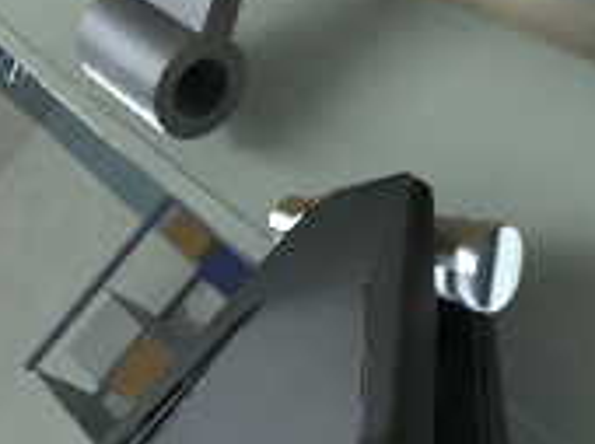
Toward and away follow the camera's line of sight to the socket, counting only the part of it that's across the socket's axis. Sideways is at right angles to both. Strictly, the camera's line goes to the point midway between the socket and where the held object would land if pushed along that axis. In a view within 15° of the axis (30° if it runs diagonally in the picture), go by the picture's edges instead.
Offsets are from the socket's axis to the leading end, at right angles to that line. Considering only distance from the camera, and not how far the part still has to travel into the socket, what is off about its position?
It is too close to the camera
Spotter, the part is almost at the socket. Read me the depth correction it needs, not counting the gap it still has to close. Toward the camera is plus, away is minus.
-4.0 mm
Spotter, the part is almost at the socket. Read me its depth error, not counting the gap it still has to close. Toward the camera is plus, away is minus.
+4.0 mm
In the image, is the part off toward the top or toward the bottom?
Bottom
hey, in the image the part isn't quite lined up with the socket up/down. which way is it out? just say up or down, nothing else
down
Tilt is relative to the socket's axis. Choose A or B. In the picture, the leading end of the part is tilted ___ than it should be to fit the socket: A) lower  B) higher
A
